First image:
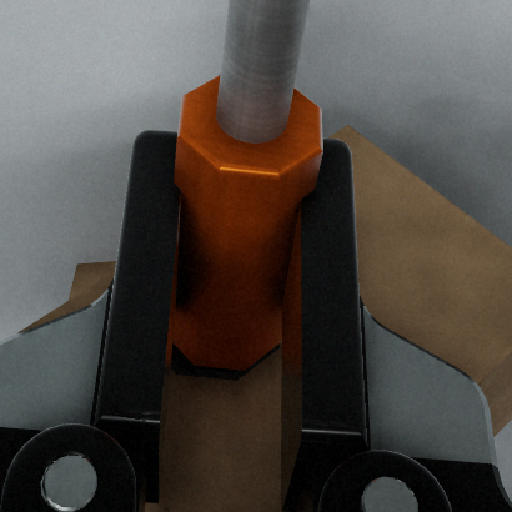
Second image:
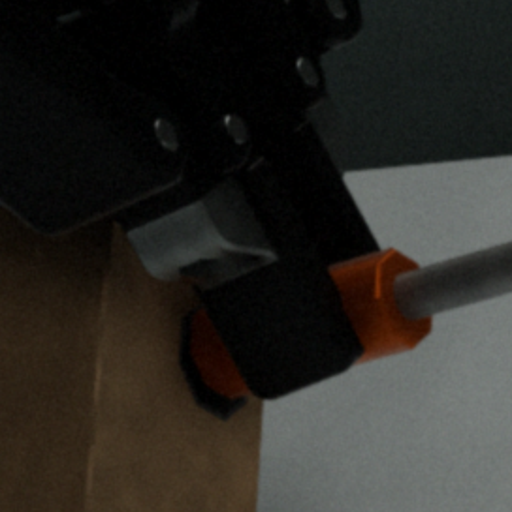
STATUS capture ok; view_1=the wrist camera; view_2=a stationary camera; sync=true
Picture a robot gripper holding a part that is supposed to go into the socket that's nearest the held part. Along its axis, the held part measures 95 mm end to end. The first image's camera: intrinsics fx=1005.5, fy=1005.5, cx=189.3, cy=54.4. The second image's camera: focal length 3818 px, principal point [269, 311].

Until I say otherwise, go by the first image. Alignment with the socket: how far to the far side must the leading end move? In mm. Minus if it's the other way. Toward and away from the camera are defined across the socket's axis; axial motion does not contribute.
1.9

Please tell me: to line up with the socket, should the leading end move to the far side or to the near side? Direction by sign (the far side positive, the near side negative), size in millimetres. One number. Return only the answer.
1.9

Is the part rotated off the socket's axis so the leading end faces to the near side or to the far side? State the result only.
far side

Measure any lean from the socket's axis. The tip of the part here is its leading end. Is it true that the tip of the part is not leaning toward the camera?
Yes
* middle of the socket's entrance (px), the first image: [210, 316]
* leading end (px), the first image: [221, 319]
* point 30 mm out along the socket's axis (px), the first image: [228, 168]
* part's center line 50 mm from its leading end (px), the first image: [261, 49]
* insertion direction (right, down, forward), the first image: [-0.06, 0.76, 0.64]
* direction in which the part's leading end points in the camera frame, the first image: [-0.06, 0.74, 0.67]
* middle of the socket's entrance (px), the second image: [214, 361]
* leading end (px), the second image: [216, 351]
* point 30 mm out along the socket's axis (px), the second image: [358, 326]
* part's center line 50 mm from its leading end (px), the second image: [457, 282]
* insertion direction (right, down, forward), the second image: [-0.81, 0.20, 0.55]
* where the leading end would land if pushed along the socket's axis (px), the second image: [205, 353]
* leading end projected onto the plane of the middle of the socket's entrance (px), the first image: [220, 329]
